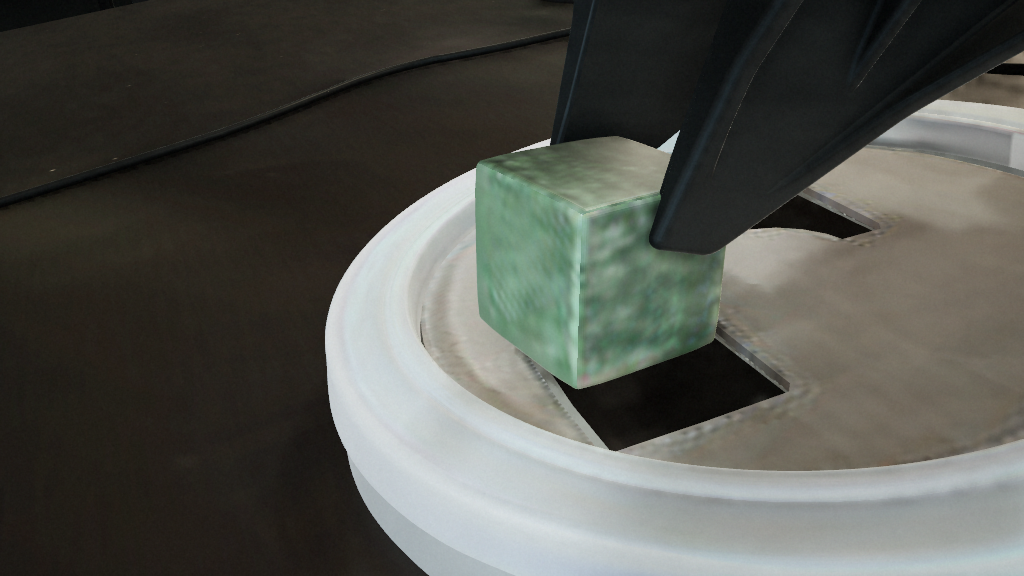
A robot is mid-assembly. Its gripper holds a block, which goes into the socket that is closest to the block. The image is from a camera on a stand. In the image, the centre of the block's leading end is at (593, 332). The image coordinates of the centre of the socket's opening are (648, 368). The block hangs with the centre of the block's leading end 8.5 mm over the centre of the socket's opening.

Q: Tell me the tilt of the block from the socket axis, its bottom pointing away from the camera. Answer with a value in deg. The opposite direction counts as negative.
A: -3
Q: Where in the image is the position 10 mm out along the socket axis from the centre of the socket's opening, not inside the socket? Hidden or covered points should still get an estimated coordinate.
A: (643, 319)
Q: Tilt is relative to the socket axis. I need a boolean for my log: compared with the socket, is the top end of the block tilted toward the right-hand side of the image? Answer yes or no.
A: yes
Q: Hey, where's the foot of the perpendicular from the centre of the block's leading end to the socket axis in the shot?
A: (644, 326)
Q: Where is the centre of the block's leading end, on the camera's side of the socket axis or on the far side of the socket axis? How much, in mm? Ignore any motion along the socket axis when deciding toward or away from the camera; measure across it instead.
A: 0.0 mm
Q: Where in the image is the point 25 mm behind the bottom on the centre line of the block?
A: (599, 193)
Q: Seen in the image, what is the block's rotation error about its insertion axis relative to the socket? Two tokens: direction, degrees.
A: anticlockwise 13
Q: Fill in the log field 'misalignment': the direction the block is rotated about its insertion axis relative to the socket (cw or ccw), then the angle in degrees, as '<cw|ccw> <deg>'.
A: ccw 13
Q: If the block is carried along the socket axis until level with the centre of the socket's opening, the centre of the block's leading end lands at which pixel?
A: (599, 373)
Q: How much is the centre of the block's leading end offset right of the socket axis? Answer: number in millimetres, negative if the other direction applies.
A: -8.6
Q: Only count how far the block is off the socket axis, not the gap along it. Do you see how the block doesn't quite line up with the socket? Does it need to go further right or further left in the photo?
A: It needs to go further right.
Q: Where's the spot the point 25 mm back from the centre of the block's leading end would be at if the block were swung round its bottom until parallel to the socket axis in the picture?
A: (575, 197)
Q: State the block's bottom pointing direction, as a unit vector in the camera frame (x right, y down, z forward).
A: [0.00, 0.90, 0.43]
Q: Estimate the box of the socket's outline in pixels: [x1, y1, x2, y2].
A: [519, 298, 797, 459]
